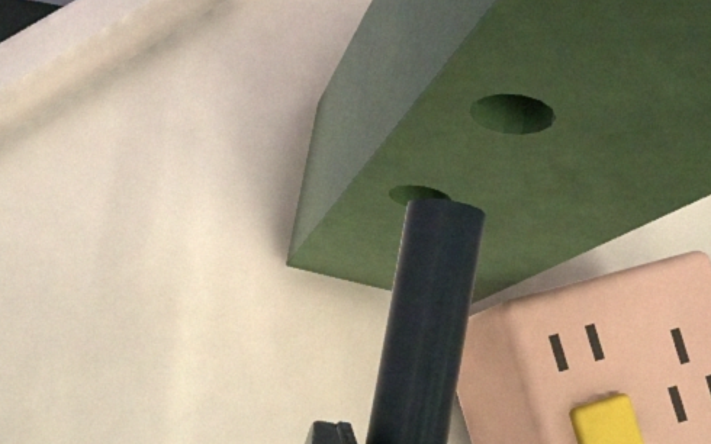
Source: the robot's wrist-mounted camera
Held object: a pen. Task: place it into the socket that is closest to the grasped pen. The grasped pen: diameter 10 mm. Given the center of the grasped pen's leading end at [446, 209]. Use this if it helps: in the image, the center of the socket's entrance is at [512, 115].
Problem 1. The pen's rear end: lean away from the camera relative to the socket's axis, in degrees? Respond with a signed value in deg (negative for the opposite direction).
7

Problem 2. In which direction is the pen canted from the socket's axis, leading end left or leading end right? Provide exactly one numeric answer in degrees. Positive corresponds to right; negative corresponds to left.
1

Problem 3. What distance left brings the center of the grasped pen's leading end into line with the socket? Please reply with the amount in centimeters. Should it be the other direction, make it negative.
-0.64

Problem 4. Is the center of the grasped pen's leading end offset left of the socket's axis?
yes

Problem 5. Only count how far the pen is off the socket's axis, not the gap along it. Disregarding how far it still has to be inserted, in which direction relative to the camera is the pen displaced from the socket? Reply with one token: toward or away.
toward
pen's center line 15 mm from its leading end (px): [426, 327]
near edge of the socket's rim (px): [516, 94]
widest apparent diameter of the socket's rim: 86 px
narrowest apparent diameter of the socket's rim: 40 px
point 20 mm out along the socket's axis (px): [490, 255]
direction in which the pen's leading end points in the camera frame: [0.18, -0.98, 0.06]

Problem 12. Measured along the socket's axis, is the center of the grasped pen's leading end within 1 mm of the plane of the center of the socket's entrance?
no
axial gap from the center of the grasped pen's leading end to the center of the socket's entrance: 1.71 cm
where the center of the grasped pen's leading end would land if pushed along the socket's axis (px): [466, 85]
